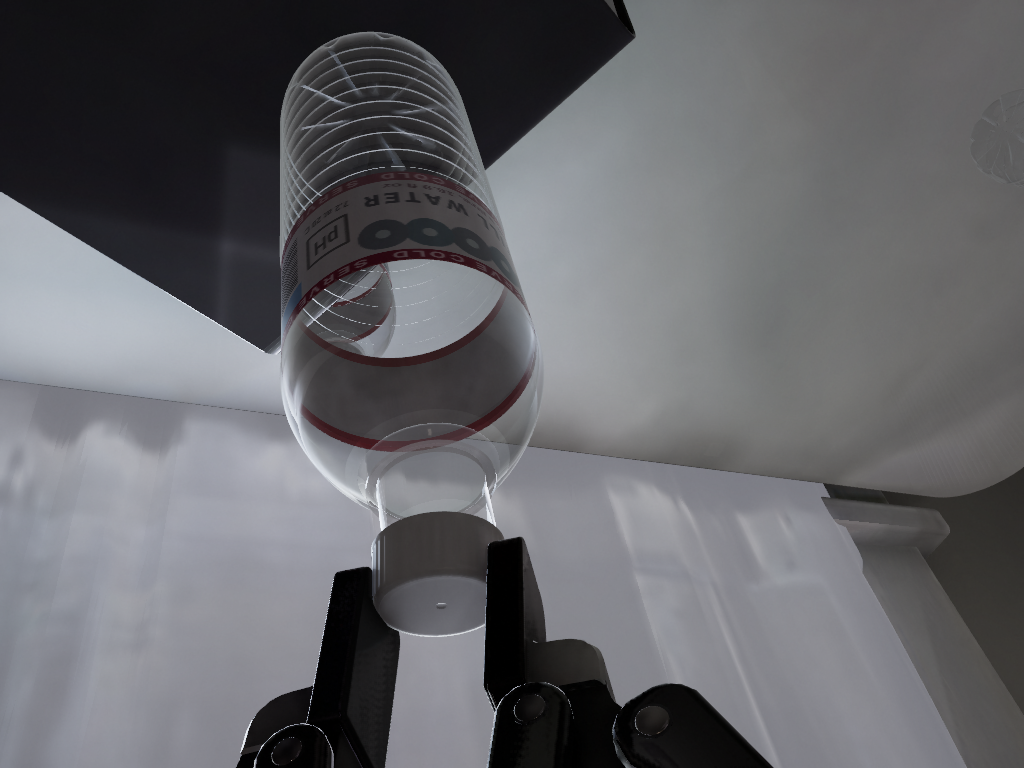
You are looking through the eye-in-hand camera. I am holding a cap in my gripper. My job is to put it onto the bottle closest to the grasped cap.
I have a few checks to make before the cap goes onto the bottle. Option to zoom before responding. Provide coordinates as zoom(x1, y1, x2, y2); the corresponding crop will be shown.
zoom(290, 320, 540, 570)
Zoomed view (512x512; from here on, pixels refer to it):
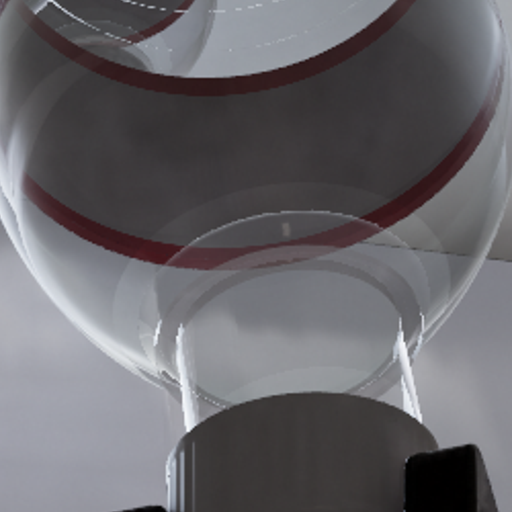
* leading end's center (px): (304, 470)
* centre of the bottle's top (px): (291, 348)
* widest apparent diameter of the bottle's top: 272 px
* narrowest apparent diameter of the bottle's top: 176 px
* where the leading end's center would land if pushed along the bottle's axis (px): (286, 353)
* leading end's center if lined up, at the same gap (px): (309, 466)
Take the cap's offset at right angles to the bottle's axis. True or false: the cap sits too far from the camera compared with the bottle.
True
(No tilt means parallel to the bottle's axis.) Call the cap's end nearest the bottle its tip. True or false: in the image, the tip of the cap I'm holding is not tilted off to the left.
True
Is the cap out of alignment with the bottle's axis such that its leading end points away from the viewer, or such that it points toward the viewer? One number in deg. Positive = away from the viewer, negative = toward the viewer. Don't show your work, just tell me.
-4
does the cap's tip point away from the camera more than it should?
no
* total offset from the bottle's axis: 0.9 mm
